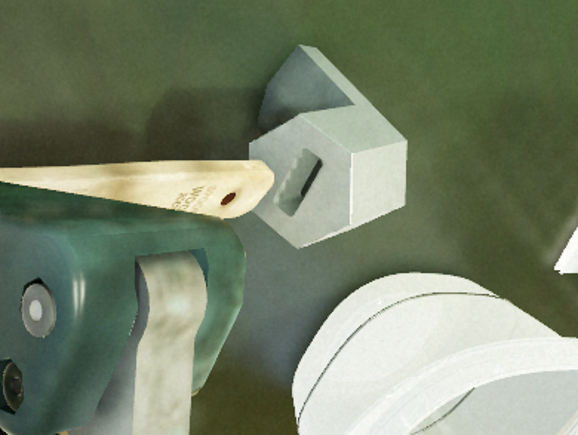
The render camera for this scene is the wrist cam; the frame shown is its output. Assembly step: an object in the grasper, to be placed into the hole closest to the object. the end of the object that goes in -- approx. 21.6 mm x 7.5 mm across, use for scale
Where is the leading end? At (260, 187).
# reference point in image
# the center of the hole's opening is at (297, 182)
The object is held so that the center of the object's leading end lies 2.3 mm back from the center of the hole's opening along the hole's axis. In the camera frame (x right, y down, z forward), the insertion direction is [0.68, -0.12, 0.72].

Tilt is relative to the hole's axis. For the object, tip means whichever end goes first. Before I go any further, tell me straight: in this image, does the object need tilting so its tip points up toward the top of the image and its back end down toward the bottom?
Yes

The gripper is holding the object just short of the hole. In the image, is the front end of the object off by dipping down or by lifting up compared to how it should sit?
down

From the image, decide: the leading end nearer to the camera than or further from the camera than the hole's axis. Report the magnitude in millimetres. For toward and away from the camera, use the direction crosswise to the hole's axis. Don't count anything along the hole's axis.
Further, 13.4 mm

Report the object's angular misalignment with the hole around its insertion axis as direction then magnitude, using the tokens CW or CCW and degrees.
CW 8.3

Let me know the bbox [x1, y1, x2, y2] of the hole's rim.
[271, 145, 324, 219]

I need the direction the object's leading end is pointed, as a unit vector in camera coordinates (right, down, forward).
[0.69, -0.02, 0.72]

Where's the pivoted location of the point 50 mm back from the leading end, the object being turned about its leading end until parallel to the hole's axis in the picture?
(164, 212)

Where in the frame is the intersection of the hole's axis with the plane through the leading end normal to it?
(293, 183)

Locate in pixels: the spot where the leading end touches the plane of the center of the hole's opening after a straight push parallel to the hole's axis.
(263, 186)
